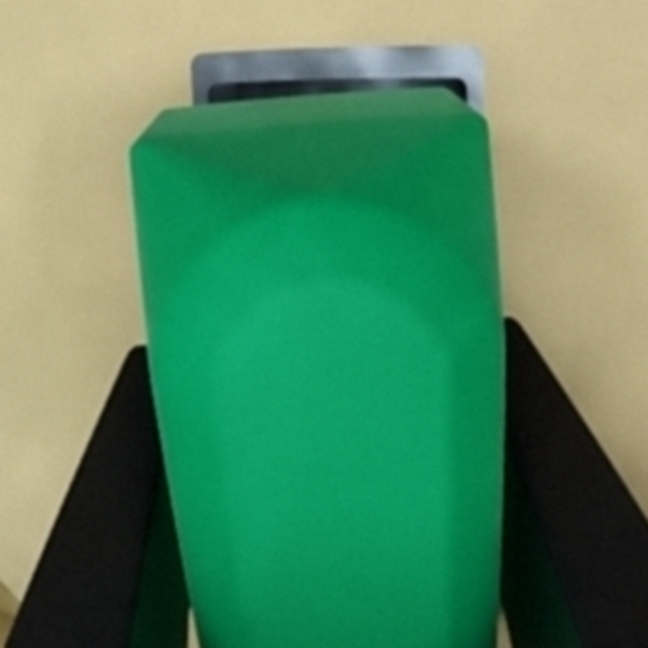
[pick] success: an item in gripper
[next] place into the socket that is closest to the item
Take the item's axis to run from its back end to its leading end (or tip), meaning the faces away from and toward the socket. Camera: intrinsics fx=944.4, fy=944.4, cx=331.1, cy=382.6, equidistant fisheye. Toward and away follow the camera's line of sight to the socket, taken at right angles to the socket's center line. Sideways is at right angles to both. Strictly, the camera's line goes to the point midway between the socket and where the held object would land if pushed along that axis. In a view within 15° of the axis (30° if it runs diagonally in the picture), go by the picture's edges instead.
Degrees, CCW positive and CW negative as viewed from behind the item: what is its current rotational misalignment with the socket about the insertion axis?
2.0°

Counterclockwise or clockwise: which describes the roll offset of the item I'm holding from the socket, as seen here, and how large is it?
Counterclockwise, 2.0°.

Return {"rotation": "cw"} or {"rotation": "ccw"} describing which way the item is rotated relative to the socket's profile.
{"rotation": "ccw"}

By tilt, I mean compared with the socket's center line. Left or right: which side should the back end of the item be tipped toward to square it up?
Left

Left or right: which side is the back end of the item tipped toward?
Right
